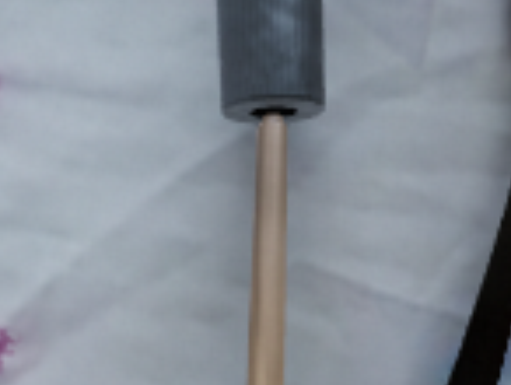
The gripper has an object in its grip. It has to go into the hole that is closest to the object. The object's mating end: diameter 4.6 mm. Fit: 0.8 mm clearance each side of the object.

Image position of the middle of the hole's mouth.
(273, 112)
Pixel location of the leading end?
(272, 117)
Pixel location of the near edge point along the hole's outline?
(273, 106)
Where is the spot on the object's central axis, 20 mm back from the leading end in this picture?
(268, 279)
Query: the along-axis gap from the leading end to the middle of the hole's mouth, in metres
0.0014
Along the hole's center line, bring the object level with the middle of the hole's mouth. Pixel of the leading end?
(272, 104)
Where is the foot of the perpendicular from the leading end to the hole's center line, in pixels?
(273, 124)
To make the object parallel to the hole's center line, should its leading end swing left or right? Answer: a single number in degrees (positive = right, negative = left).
-4
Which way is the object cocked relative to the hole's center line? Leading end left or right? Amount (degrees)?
4° right
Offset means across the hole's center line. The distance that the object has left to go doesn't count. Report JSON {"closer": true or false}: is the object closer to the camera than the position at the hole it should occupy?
{"closer": true}
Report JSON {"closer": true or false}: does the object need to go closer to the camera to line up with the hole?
{"closer": false}
